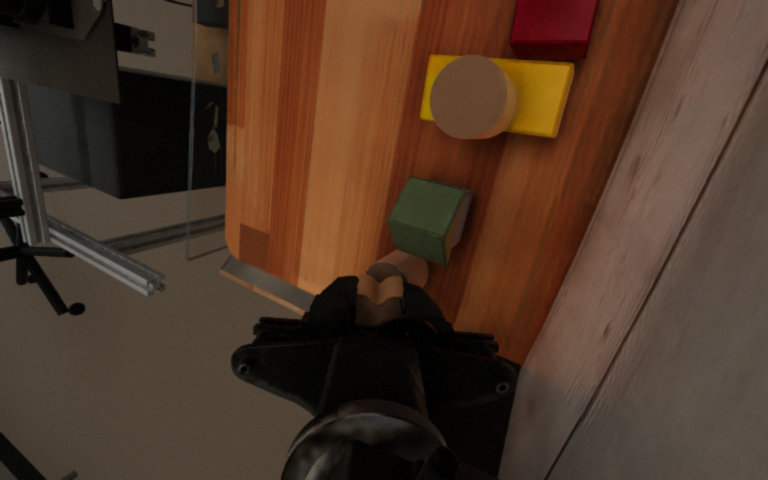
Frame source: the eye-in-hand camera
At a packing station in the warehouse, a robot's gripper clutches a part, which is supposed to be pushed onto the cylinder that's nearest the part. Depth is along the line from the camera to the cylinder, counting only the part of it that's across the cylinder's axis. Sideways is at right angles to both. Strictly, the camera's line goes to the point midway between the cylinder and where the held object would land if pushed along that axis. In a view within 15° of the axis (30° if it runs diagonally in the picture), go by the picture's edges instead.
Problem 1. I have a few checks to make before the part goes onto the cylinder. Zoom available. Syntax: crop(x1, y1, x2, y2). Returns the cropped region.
crop(290, 230, 420, 360)
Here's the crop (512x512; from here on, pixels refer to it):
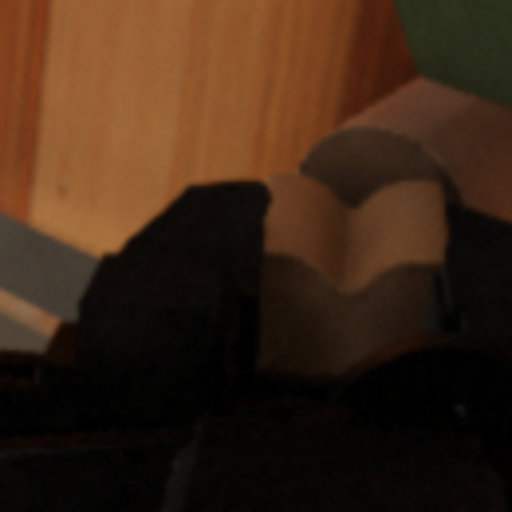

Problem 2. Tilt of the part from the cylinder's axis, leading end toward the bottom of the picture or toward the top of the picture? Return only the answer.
up

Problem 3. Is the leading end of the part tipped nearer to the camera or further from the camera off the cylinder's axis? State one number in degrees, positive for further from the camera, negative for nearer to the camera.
+19

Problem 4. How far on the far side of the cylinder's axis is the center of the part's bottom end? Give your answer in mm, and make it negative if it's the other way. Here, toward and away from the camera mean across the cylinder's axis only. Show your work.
Leading end at [348, 258], cylinder at [377, 222]
Gap along the axis ≈ 7.7 mm
Pushed straight on, it lands at [373, 237]
Its miss has a component of 13.2 px further from the camera
Scale that way ≈ 5.81 px/mm
Offset = 13.2 / 5.81 = 2.3 mm
Final answer: +2.3
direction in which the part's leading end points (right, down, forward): [0.00, -0.29, 0.96]
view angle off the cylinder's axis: 34°
